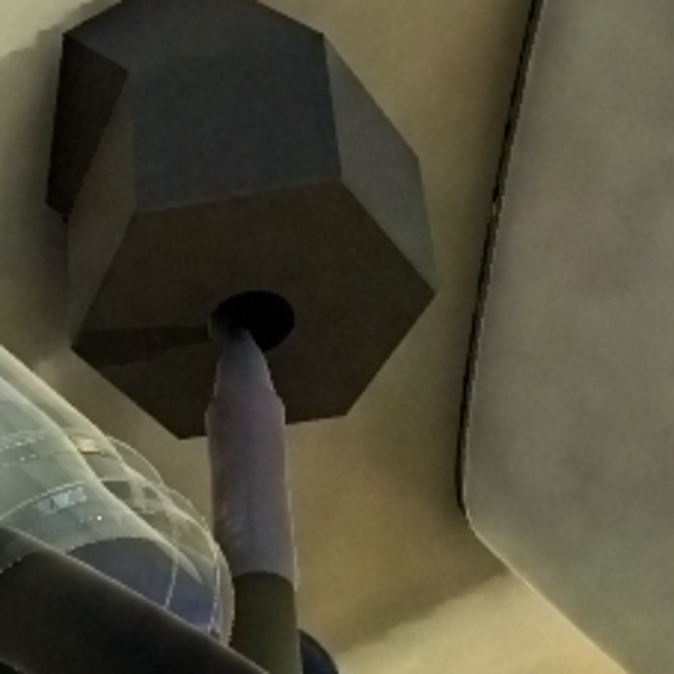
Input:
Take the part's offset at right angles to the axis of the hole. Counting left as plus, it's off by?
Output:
1.8 mm
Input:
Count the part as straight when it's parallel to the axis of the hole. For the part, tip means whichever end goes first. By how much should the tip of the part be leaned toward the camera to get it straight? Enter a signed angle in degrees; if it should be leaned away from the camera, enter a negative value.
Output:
3°
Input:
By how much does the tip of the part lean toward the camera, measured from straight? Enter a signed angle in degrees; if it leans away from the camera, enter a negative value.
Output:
-3°
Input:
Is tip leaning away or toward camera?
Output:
away
